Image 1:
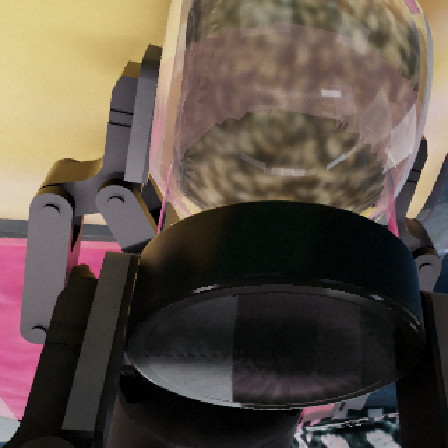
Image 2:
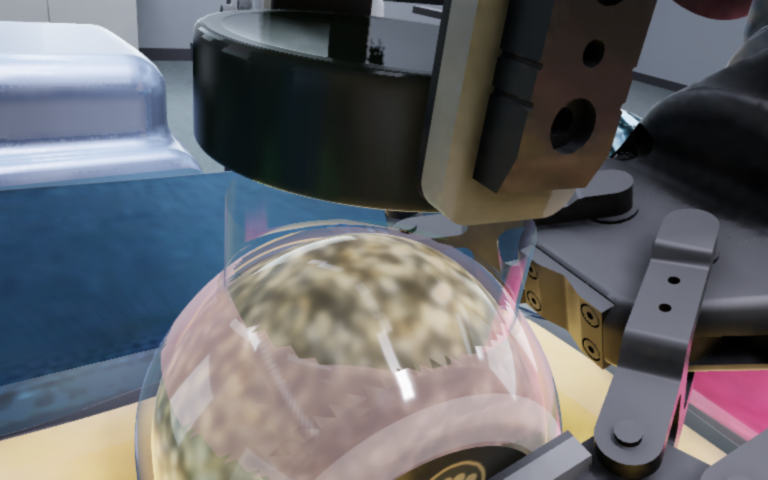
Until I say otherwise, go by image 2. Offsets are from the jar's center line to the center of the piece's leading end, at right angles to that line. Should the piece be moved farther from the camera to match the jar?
Yes
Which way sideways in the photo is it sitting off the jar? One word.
left
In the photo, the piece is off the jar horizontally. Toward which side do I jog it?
The right side
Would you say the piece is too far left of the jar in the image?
Yes
